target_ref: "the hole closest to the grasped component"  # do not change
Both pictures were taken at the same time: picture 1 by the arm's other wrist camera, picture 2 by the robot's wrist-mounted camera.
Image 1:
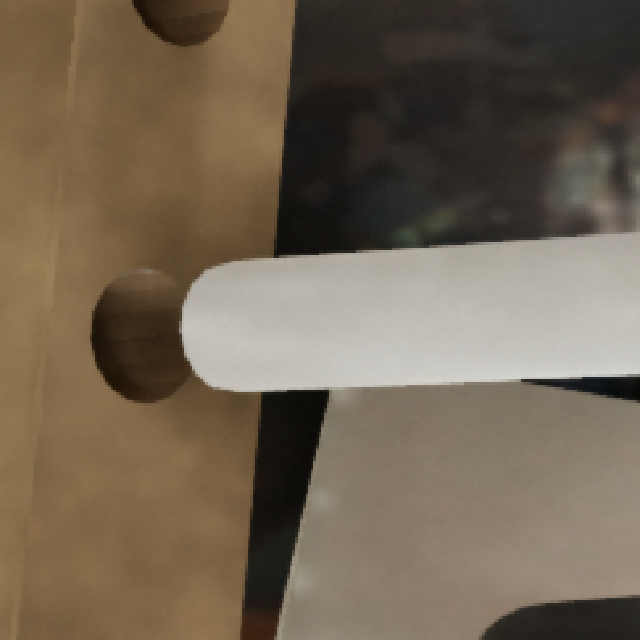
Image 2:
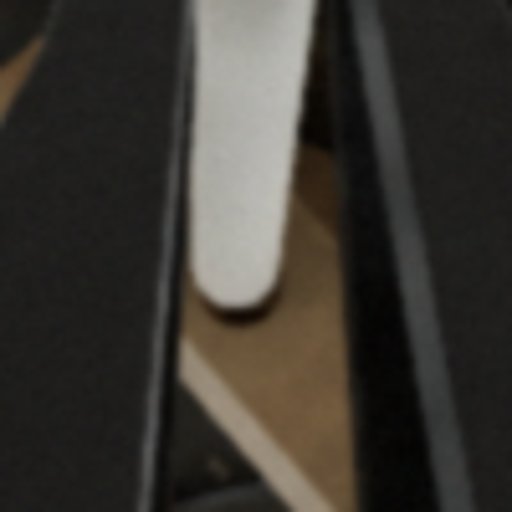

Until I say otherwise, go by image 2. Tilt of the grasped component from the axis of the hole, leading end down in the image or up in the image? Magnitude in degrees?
Down, 2°

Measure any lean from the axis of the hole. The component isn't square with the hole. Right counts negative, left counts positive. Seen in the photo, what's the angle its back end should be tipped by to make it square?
4°

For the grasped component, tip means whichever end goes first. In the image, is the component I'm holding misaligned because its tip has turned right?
No

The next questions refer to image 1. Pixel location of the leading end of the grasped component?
[226, 327]

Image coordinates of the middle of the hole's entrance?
[145, 335]

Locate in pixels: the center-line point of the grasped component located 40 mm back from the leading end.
[638, 303]

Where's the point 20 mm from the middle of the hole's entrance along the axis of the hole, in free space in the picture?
[322, 319]

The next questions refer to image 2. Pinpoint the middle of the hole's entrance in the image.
[239, 283]

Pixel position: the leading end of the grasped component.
[234, 267]

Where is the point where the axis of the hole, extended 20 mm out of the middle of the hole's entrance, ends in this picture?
[232, 246]

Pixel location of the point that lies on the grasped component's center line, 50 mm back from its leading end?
[243, 133]

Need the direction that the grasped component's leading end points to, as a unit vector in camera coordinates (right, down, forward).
[0.03, 0.42, 0.91]

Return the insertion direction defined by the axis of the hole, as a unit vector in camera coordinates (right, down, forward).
[0.09, 0.38, 0.92]

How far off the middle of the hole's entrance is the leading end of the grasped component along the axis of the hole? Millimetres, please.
10 mm

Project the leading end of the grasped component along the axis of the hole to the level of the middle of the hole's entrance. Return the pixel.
[238, 283]

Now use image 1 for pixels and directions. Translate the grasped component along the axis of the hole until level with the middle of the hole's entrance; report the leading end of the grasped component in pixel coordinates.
[143, 334]
